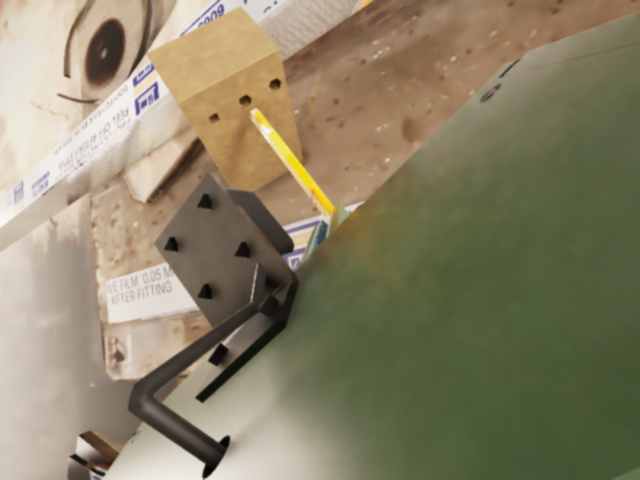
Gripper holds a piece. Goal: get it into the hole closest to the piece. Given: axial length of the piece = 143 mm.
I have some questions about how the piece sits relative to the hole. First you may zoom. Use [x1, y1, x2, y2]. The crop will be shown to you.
[200, 60, 300, 160]
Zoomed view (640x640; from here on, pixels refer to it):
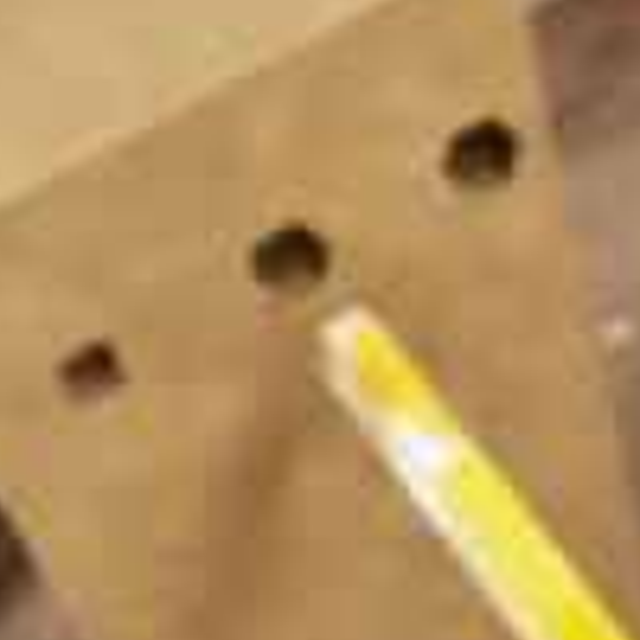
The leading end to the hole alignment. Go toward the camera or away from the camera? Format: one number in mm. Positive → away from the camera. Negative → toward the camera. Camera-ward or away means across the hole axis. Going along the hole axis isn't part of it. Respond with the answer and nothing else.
-4
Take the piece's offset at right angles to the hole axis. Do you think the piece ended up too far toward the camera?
No
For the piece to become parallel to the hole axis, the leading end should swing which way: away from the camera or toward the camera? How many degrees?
Away, 1°
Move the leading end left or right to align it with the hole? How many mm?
0 mm
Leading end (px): (348, 343)
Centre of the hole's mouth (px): (288, 266)
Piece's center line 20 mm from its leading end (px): (442, 468)
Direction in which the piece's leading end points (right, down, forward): [-0.55, -0.76, 0.35]
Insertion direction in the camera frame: [-0.54, -0.76, 0.36]
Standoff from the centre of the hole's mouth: 9 mm
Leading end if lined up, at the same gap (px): (328, 318)
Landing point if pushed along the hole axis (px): (309, 292)
